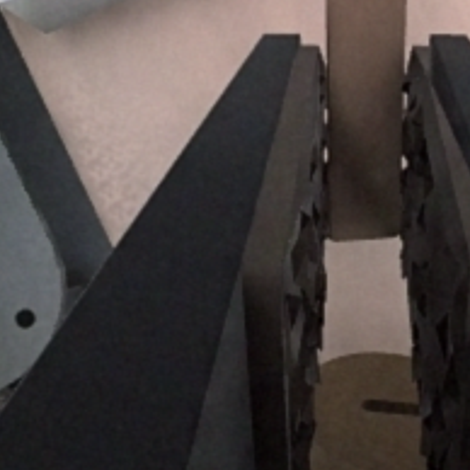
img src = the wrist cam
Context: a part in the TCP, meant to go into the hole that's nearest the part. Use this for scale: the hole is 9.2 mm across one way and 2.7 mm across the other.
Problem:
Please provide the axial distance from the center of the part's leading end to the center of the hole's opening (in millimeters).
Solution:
24.9 mm
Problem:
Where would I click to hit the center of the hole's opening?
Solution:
[395, 407]
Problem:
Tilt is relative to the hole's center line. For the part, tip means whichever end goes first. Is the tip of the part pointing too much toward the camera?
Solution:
No
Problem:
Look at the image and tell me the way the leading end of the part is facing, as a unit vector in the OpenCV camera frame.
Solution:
[-0.01, 0.94, 0.35]
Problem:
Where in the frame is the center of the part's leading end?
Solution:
[364, 239]
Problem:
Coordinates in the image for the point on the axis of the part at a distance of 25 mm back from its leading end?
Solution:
[366, 22]
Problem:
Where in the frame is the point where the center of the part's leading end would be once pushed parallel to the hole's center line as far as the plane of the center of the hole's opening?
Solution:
[338, 417]
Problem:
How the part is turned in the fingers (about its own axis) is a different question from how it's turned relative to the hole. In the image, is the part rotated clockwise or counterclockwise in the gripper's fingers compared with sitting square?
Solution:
counterclockwise
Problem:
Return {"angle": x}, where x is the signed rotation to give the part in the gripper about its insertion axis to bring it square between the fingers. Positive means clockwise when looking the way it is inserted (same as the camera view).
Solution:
{"angle": 8}
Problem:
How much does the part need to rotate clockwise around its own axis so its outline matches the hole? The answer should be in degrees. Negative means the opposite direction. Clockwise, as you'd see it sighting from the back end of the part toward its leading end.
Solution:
8
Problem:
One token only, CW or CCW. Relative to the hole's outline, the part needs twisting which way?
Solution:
CW
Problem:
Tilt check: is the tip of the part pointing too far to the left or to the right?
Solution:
right
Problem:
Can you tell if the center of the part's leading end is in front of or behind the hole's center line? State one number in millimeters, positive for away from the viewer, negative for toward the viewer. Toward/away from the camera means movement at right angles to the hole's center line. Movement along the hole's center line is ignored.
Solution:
-4.1
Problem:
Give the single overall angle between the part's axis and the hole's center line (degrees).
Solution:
7°
